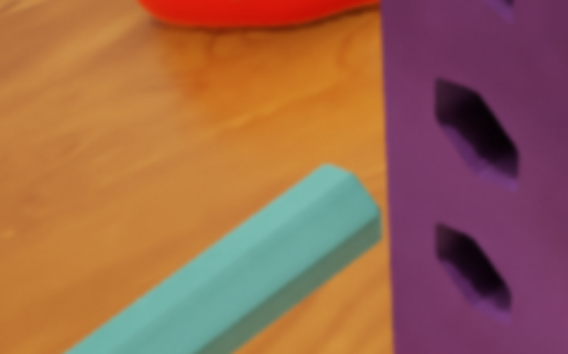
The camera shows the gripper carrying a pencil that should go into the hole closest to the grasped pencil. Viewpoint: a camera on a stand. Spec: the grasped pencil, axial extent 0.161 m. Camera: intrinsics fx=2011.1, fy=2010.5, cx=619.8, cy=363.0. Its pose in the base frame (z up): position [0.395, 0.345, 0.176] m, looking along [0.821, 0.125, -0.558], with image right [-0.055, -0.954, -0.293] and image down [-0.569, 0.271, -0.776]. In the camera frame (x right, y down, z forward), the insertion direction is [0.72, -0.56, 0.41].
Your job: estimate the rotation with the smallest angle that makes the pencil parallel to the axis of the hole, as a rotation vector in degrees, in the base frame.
[1, 1, -1]

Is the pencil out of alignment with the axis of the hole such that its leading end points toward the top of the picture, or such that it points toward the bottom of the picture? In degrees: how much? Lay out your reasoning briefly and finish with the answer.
Leading end at (356, 199)
20 mm back along its center line: (188, 324)
If it were straight, that would be at (184, 318)
The difference has a component of 7.6 px toward the bottom of the picture
At about 11.3 px/mm, that's 7.6 / 11.3 = 0.7 mm
Its back end leans asin(0.7 / 20) = 2° that way, so its leading end points toward the top of the picture
Final answer: Up, 2°

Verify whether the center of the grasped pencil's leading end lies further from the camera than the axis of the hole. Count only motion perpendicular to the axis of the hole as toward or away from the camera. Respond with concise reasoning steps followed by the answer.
Leading end at (356, 199), hole at (476, 135)
Gap along the axis ≈ 14.7 mm
Pushed straight in, it lands at (474, 118)
Its miss has a component of 7.7 px nearer to the camera
Scale that way ≈ 4.34 px/mm
Offset = 7.7 / 4.34 = 1.8 mm
Final answer: No

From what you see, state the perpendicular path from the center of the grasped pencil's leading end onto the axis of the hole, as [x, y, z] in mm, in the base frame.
[0.7, 0.5, -2.1]

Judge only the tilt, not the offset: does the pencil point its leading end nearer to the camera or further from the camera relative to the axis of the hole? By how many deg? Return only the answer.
0°

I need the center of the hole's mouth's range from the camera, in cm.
19.7 cm

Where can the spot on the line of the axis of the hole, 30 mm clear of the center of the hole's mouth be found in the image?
(230, 305)

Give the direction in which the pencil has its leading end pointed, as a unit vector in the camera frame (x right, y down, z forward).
[0.70, -0.59, 0.40]

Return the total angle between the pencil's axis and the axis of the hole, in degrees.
2°
